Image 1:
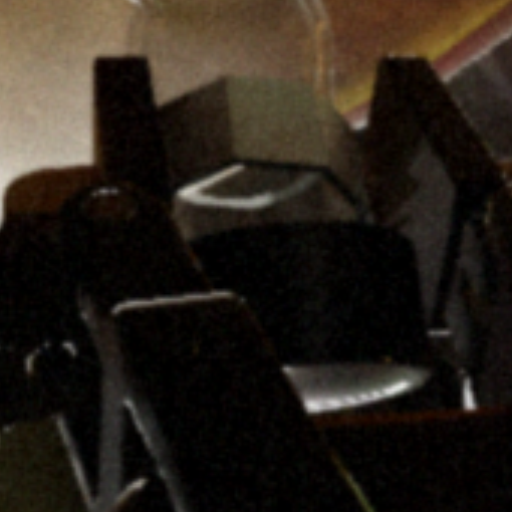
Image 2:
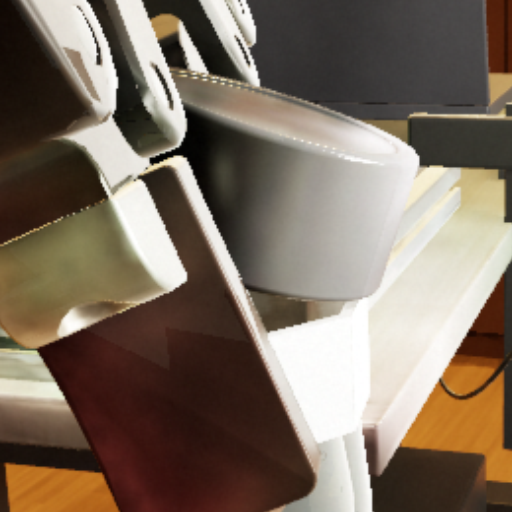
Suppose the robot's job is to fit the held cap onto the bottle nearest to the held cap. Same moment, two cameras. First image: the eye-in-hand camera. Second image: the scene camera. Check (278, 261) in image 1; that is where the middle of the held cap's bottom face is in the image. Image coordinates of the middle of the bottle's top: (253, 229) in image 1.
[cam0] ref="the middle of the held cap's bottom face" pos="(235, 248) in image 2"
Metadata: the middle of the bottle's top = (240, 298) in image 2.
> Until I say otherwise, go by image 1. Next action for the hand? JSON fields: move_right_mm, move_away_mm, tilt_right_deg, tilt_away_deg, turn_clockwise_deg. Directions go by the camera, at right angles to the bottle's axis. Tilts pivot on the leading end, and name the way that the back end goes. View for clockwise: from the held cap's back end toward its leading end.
{"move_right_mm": -2.7, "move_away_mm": 0.1, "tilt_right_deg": 1, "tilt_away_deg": -18, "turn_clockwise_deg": 0}
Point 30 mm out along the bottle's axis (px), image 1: (274, 437)
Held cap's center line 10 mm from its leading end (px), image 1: (285, 338)
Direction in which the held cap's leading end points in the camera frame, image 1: [-0.04, -0.91, 0.41]
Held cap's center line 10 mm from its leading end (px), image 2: (257, 168)
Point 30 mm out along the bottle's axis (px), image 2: (225, 41)
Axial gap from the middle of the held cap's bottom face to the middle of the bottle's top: 5.4 mm
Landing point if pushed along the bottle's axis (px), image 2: (237, 292)
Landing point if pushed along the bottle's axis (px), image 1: (274, 226)
